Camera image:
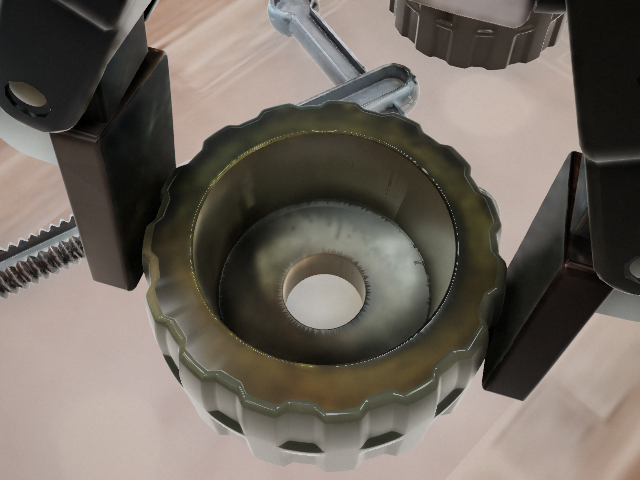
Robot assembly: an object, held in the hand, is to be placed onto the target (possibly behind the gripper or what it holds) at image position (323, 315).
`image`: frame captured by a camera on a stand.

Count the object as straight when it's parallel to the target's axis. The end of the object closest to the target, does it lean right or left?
It leans right.
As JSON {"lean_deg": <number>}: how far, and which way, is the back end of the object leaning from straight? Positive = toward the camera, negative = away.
{"lean_deg": 3}
